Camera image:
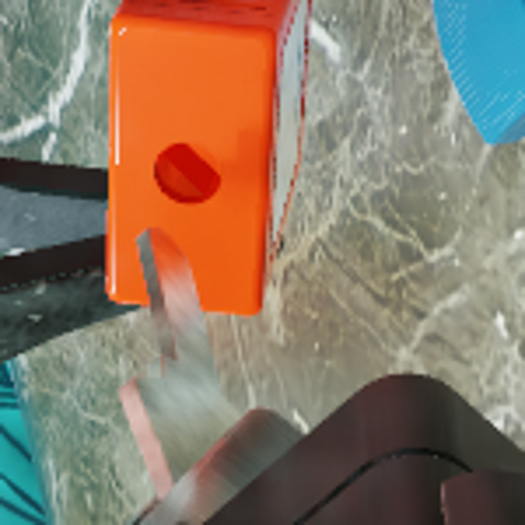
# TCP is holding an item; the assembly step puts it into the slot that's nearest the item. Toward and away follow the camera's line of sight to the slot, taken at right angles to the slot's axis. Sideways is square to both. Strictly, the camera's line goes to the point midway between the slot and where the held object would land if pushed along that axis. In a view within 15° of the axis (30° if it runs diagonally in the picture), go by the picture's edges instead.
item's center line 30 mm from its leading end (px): x=194, y=391
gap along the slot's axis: 11.5 mm
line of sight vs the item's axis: 34°
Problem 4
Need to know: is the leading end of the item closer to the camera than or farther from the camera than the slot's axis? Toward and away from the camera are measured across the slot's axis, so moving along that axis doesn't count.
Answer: farther
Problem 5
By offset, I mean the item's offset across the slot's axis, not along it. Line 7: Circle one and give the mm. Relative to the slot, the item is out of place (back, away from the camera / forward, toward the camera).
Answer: Back, away from the camera, 3.4 mm
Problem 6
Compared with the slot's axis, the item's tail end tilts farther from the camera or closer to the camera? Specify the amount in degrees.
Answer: farther, 1°
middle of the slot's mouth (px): x=187, y=173
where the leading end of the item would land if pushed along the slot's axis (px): x=175, y=195
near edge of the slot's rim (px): x=198, y=144
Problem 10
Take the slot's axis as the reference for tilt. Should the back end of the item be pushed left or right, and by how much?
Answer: Left, 18°
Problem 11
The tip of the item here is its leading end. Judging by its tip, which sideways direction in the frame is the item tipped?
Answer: Left
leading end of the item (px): x=159, y=237
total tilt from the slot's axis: 18°
